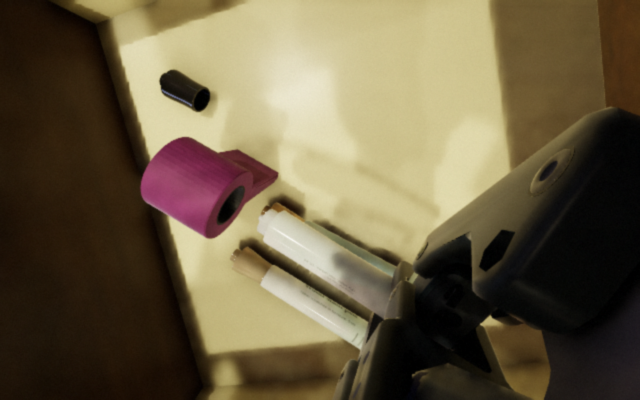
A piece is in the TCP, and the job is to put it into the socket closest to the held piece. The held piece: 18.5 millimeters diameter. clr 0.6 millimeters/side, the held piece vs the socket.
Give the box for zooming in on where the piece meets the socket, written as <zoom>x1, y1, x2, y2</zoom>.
<zoom>180, 120, 370, 310</zoom>
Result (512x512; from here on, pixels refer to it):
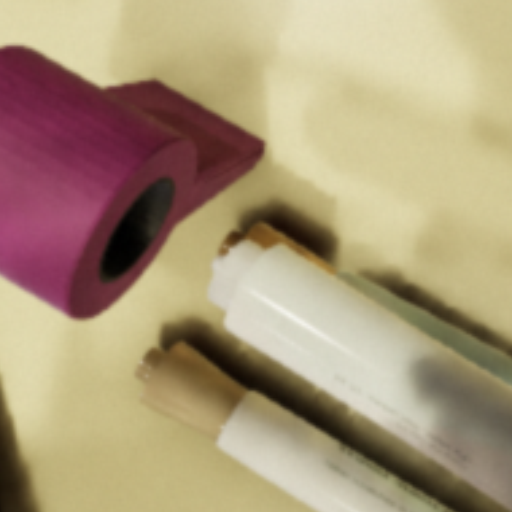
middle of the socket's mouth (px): x=138, y=230
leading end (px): x=213, y=260
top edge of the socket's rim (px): x=168, y=183
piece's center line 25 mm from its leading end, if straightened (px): x=330, y=328
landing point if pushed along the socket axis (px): x=155, y=226
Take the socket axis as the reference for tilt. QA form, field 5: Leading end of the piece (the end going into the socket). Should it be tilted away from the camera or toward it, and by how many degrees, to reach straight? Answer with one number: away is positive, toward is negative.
-9°
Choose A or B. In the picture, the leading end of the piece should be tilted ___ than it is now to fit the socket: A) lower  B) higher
A
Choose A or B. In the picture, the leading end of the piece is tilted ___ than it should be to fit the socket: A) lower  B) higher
B
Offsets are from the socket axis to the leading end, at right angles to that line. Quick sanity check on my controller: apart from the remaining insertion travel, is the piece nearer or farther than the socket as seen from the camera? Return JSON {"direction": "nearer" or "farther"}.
{"direction": "farther"}
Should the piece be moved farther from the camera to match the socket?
No
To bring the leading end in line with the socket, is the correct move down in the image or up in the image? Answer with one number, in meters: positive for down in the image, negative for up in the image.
+0.0021
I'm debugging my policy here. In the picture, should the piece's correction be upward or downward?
Downward
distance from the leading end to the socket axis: 0.0072 m
